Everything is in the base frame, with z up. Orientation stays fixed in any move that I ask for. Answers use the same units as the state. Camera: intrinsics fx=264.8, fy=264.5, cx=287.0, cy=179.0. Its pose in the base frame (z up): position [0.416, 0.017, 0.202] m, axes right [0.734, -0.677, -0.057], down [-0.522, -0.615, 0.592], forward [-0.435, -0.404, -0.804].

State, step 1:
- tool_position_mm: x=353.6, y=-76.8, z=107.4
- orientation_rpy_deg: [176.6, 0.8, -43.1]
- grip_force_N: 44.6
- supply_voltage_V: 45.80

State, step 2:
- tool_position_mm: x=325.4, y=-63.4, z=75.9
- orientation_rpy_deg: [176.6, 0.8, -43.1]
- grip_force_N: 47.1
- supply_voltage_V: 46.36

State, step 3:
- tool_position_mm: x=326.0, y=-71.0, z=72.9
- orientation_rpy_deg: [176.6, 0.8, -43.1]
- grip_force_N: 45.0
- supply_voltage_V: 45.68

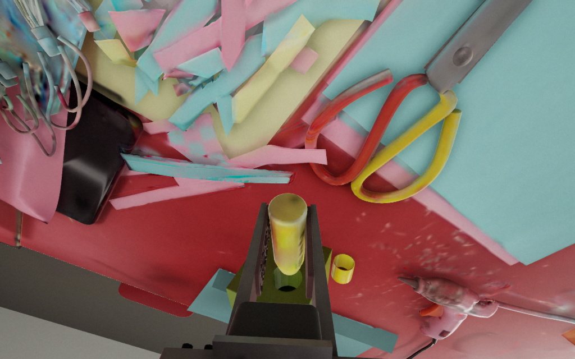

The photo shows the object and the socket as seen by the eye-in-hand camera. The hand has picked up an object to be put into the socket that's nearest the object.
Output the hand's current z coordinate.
72.9

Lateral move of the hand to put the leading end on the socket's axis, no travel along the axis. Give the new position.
x=323.7, y=-68.9, z=68.7

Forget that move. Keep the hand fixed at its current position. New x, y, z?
x=326.0, y=-71.0, z=72.9
